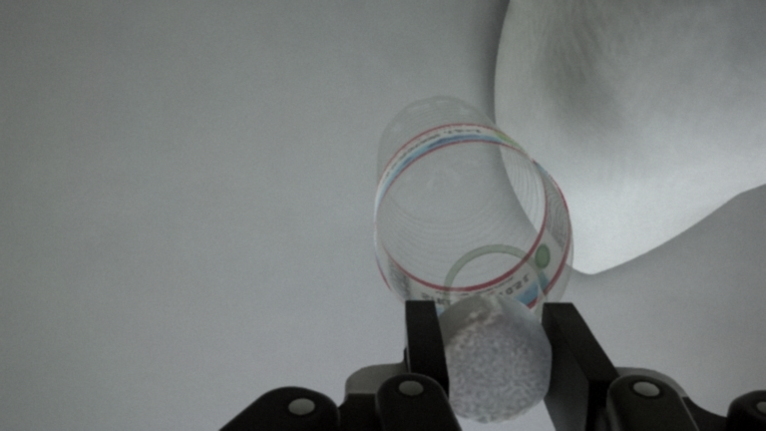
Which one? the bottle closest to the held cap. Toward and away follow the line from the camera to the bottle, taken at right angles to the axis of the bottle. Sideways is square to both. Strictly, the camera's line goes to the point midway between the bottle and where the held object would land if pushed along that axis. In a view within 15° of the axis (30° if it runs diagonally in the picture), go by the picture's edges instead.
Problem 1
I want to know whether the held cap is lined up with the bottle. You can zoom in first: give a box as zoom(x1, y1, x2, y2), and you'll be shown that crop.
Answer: zoom(350, 181, 600, 431)
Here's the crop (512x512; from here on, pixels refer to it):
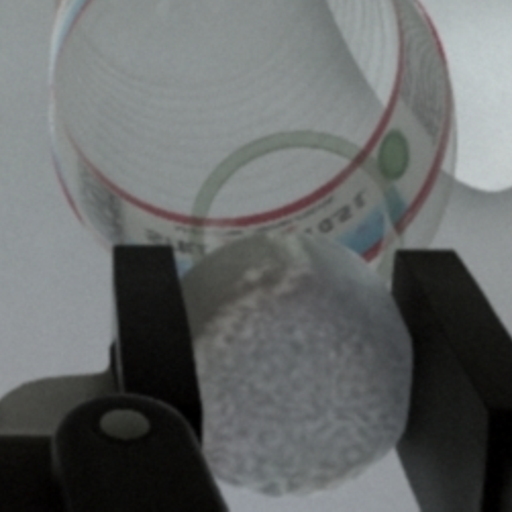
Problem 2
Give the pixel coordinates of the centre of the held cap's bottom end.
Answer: (276, 343)
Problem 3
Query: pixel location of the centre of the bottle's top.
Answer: (310, 268)
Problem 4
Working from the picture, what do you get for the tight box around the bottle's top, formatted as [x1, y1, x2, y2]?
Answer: [218, 182, 403, 351]
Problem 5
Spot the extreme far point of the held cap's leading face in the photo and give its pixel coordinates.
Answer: (314, 445)
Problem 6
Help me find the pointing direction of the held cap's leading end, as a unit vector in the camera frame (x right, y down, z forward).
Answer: [-0.01, -0.27, 0.96]
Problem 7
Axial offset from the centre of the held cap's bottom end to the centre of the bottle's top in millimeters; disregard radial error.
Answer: 10.3 mm
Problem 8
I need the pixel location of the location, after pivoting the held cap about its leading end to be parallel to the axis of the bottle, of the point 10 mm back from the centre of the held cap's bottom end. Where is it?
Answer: (290, 386)
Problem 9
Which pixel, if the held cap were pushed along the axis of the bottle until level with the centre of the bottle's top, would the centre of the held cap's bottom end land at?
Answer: (264, 304)
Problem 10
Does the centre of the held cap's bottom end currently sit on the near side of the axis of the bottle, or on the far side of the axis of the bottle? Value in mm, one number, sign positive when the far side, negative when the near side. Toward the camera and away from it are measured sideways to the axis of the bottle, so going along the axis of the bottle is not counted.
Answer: 2.5
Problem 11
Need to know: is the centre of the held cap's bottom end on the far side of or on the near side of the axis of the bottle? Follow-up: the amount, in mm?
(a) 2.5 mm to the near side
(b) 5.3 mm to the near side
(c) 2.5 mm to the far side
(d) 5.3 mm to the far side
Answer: c
